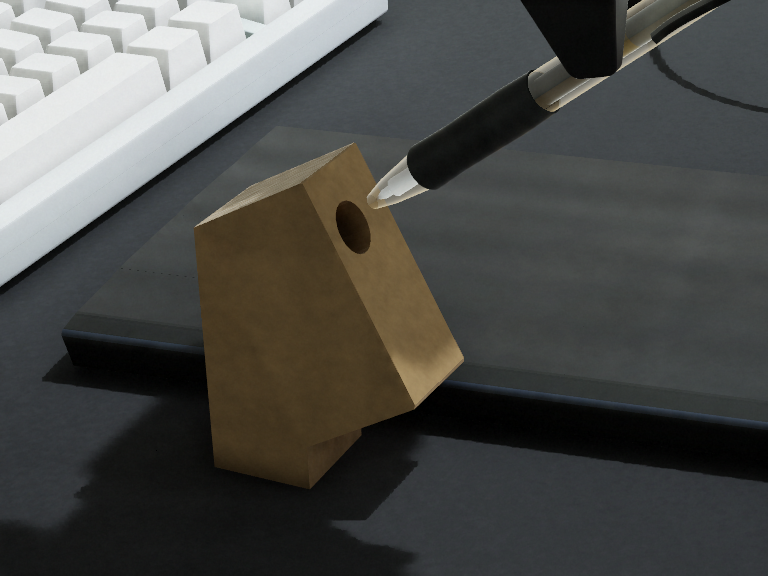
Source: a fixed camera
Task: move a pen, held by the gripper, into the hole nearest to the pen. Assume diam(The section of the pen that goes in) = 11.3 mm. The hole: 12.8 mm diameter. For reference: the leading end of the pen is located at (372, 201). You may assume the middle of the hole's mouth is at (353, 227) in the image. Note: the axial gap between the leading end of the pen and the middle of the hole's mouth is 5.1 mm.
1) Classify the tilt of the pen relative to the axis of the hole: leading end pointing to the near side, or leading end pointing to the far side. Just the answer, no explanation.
Far side
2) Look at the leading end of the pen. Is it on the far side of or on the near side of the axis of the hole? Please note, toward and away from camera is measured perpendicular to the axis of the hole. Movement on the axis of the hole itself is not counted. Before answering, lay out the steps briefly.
Leading end at (372, 201), hole at (353, 227)
Gap along the axis ≈ 5.1 mm
Pushed straight in, it lands at (354, 209)
Its miss has a component of 8.1 px to the far side
Scale that way ≈ 2.33 px/mm
Offset = 8.1 / 2.33 = 3.5 mm
=> Far side
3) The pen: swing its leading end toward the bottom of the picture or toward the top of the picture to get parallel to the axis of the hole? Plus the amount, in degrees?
Up, 9°
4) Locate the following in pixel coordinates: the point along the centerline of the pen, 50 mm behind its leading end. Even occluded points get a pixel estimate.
(527, 102)
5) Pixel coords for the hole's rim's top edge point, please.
(342, 200)
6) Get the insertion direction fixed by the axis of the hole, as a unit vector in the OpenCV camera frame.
[-0.79, 0.30, 0.53]
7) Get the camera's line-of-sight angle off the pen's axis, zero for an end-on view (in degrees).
54°
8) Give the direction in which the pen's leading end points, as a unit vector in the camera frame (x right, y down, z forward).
[-0.68, 0.42, 0.60]
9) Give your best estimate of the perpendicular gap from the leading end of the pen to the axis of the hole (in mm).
5.1 mm
